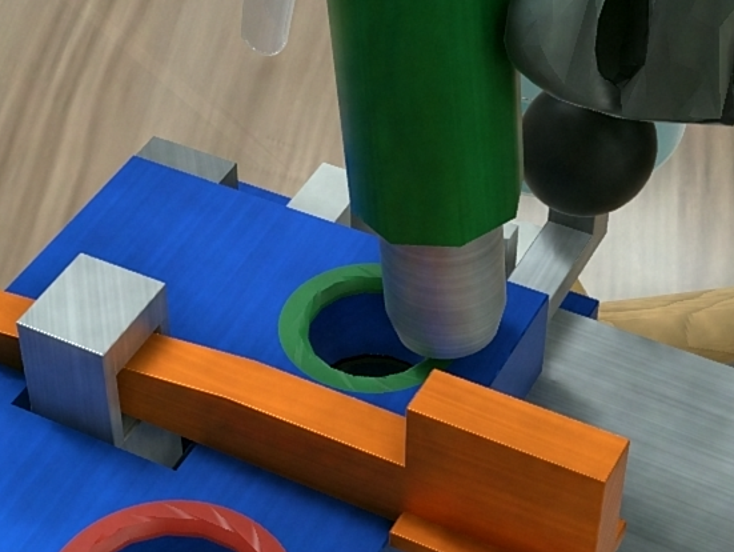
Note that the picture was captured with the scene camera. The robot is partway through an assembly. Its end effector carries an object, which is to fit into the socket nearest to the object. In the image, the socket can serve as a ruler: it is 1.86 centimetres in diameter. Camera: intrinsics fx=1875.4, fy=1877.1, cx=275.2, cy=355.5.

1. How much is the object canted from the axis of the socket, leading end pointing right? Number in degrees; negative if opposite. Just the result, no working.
5
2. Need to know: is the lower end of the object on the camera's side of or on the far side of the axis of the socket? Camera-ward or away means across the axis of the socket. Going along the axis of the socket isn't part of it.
Camera's side
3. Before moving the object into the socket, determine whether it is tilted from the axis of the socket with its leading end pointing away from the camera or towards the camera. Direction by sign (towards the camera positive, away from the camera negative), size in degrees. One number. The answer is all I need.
2
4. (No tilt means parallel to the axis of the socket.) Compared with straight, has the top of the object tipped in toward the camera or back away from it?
It has tipped 2 degrees back away from the camera.
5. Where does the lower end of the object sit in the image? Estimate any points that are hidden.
[447, 326]
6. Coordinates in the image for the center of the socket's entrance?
[371, 325]
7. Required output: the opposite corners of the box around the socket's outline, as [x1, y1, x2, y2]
[303, 279, 440, 374]
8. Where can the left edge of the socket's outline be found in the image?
[302, 324]
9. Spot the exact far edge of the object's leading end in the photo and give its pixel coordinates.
[447, 291]
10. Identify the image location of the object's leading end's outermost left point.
[394, 328]
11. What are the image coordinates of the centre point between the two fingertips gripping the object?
[396, 10]
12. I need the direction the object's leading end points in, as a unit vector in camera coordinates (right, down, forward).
[0.12, 0.73, 0.67]
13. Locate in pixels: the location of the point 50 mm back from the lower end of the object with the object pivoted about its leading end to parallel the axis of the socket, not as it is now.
[460, 32]
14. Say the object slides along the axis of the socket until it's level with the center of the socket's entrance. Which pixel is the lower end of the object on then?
[447, 336]
